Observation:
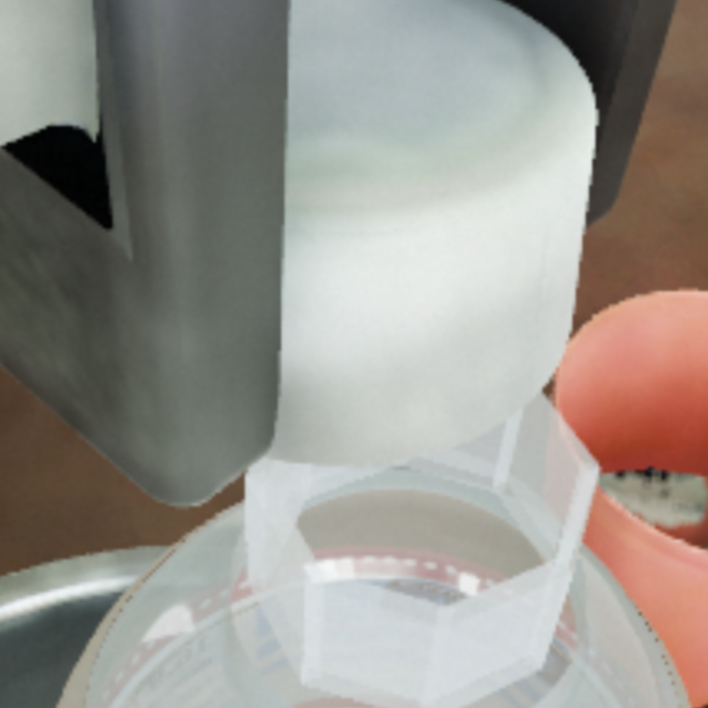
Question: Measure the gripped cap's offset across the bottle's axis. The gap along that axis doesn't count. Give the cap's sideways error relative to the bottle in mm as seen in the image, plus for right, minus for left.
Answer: -6.7 mm

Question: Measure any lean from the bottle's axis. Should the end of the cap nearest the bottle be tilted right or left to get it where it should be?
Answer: left

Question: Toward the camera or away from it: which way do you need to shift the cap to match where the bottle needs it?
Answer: Toward

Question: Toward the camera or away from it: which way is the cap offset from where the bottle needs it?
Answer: Away

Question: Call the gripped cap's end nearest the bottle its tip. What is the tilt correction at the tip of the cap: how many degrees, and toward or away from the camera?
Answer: 3° away from the camera

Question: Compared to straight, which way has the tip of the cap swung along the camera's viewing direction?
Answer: Toward the camera

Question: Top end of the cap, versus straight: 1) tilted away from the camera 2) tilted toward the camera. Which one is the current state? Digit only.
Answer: 1
